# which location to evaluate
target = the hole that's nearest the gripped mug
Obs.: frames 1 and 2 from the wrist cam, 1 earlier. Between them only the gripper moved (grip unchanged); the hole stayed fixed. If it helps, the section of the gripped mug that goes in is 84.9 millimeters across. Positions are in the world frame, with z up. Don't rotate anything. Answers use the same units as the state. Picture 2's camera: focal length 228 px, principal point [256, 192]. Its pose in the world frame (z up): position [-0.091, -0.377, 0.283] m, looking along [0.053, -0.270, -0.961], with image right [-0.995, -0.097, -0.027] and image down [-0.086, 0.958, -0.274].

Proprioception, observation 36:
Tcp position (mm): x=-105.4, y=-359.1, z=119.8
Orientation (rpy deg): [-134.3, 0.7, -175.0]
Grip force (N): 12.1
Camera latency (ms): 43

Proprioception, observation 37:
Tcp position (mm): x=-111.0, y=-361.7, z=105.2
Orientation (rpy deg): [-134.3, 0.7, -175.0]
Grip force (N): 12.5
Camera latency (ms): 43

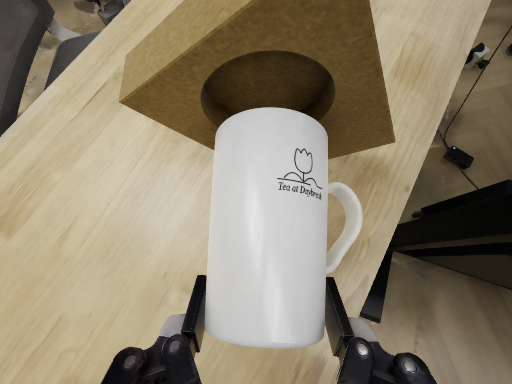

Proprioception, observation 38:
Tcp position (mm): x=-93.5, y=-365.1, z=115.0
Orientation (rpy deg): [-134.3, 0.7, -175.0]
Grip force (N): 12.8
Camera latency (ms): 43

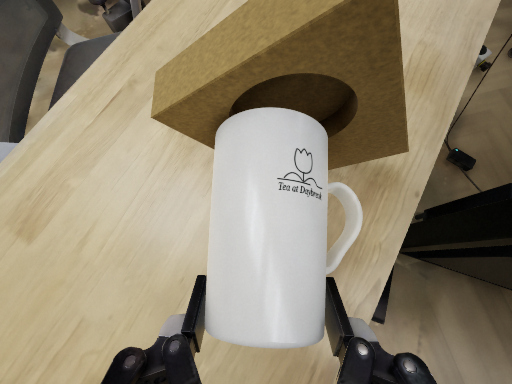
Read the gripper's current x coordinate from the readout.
-93.5 mm
